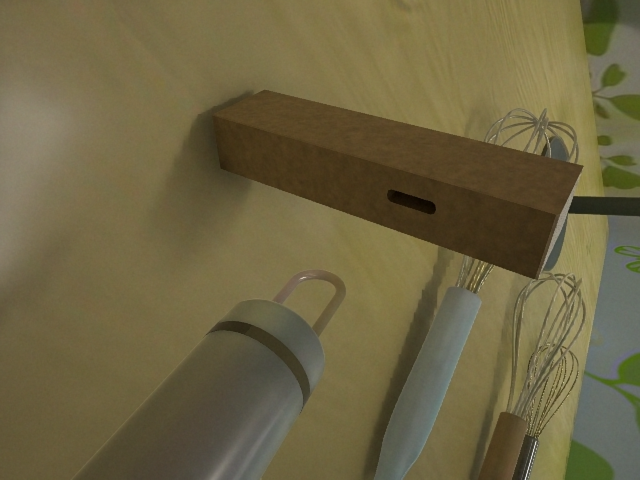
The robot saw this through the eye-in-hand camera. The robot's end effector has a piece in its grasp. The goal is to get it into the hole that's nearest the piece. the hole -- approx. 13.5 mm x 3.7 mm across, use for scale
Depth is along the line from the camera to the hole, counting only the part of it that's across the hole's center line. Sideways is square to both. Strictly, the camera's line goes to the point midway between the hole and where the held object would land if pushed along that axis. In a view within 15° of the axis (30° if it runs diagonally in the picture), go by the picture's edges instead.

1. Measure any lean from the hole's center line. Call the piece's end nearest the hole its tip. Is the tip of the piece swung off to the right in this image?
No.
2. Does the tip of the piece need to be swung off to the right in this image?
Yes.
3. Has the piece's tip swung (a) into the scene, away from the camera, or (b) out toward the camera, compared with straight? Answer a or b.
a
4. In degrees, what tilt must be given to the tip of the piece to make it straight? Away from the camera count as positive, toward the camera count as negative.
-7°
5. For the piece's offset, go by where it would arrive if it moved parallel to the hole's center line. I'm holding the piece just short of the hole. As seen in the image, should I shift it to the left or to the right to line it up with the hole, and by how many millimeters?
To the right, 2.1 mm
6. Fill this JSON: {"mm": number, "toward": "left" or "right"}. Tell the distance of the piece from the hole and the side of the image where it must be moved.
{"mm": 2.1, "toward": "right"}
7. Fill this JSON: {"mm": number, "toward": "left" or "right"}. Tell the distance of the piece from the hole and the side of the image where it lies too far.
{"mm": 2.1, "toward": "left"}
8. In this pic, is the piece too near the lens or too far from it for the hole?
Too near
